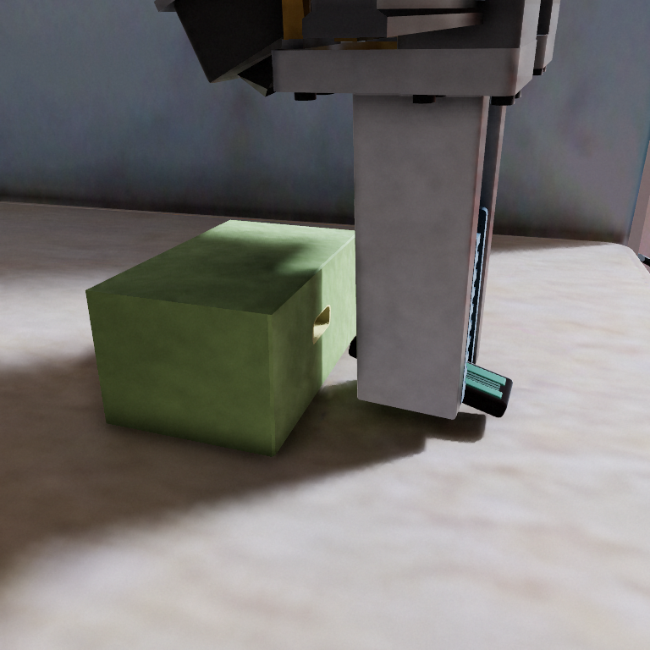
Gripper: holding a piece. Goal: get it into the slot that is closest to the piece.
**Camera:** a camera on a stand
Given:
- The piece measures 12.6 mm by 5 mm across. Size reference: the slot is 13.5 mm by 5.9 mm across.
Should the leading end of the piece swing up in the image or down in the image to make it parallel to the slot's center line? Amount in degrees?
Down, 14 deg
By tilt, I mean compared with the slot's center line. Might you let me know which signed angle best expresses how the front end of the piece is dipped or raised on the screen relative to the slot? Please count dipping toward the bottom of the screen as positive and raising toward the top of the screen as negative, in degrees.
-14°
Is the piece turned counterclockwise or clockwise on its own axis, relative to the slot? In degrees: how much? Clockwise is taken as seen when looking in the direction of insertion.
Counterclockwise, 6 deg
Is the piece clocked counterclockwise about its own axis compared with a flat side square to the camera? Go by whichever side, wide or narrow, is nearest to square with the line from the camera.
Yes
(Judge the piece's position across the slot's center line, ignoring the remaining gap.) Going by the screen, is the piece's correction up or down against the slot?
The correction is up on the screen.
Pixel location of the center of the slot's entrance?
[322, 322]
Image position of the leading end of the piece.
[356, 337]
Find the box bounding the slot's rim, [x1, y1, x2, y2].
[313, 306, 329, 341]
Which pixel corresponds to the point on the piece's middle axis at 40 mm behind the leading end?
[508, 399]
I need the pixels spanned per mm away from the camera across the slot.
1.1
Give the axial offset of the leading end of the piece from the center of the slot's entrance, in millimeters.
9 mm
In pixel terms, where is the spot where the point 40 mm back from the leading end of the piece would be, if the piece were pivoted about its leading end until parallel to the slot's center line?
[519, 359]
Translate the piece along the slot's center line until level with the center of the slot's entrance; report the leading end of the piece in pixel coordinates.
[321, 332]
